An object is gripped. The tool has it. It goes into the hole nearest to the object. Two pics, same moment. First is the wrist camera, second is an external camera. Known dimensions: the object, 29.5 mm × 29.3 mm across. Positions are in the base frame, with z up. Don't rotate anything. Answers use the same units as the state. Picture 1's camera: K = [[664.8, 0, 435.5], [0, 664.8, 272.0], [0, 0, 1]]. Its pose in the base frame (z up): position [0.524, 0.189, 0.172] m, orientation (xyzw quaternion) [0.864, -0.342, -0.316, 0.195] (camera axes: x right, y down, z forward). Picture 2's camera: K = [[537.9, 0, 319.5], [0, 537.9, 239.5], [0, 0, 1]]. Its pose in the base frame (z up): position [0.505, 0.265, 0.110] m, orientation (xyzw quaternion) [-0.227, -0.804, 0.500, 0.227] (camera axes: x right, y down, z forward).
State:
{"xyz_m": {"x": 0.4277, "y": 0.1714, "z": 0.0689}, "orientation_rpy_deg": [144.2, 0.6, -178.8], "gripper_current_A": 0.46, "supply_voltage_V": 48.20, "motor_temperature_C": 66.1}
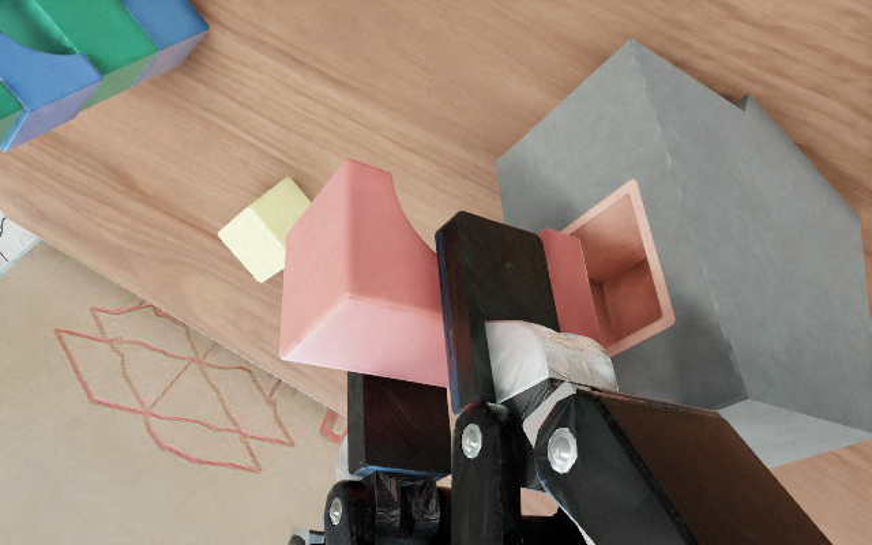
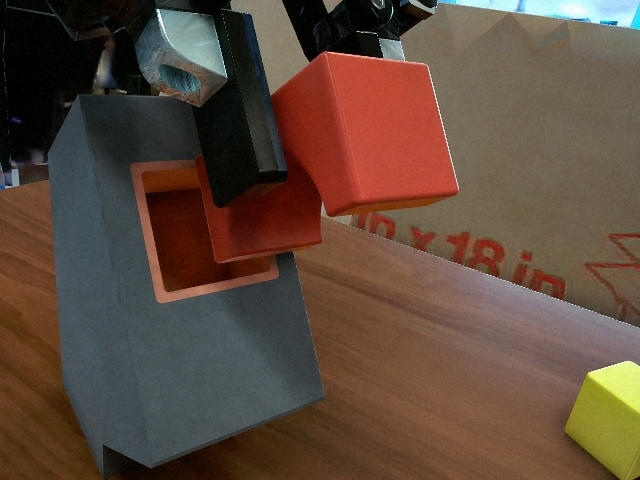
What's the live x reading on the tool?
0.4277
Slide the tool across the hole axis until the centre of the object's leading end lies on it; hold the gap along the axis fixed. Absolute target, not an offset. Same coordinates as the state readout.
{"x": 0.4407, "y": 0.1732, "z": 0.0662}
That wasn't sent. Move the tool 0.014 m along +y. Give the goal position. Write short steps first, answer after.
Now at {"x": 0.4277, "y": 0.1714, "z": 0.0689}
Move by {"x": 0.0000, "y": 0.0140, "z": 0.0000}
x: 0.4277 + 0.0000 = 0.4277
y: 0.1714 + 0.0140 = 0.1854
z: 0.0689 + 0.0000 = 0.0689
=> {"x": 0.4277, "y": 0.1854, "z": 0.0689}
